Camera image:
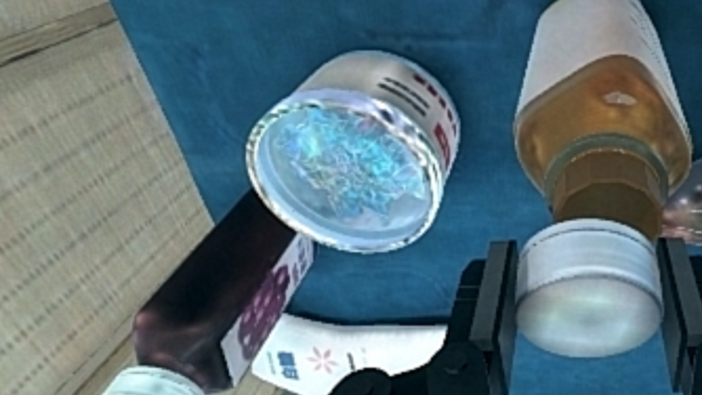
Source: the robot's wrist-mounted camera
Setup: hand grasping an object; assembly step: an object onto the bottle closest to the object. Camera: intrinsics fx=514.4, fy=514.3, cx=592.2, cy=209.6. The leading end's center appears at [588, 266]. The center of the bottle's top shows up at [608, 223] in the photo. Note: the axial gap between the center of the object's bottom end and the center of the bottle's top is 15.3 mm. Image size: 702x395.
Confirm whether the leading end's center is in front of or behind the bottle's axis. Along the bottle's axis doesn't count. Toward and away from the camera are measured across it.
Behind
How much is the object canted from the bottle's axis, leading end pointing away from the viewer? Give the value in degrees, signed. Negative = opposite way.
-7.5
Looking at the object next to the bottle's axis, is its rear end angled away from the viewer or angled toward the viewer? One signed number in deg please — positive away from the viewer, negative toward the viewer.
+7.5
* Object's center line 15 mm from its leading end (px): [588, 309]
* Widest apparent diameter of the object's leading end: 139 px
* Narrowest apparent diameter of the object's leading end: 88 px
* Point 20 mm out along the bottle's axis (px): [611, 268]
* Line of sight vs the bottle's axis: 39.0 degrees
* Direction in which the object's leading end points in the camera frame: [-0.02, -0.71, 0.71]
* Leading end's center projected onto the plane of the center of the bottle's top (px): [588, 233]
